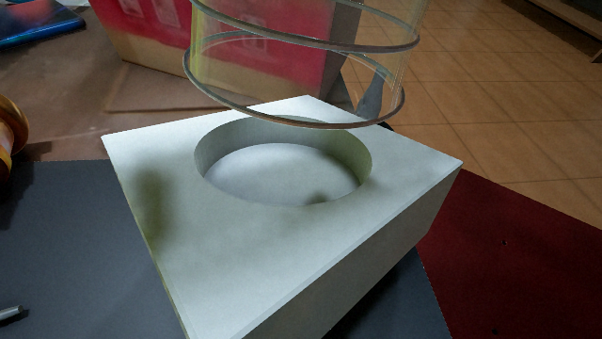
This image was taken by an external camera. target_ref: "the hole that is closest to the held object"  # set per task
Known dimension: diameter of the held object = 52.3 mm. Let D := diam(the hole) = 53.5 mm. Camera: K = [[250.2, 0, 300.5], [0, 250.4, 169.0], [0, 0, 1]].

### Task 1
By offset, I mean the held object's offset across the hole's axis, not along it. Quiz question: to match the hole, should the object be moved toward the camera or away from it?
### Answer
Away from it

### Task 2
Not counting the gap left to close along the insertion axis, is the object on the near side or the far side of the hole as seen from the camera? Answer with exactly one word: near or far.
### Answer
near

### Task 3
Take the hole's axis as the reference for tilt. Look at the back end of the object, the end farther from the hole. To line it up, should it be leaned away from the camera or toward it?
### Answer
Away

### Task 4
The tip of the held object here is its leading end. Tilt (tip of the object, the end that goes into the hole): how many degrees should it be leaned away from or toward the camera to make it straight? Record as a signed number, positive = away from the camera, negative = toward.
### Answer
-9°

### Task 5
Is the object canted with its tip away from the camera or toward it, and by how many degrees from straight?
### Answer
Tip away from the camera, 9°

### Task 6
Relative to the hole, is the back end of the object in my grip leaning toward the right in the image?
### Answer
Yes

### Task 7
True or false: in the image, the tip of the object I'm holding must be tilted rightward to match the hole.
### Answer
True

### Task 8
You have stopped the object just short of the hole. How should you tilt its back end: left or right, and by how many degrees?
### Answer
Left, 5°

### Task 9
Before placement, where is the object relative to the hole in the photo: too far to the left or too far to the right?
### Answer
It's too far to the right.

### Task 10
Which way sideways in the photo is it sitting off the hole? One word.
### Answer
right
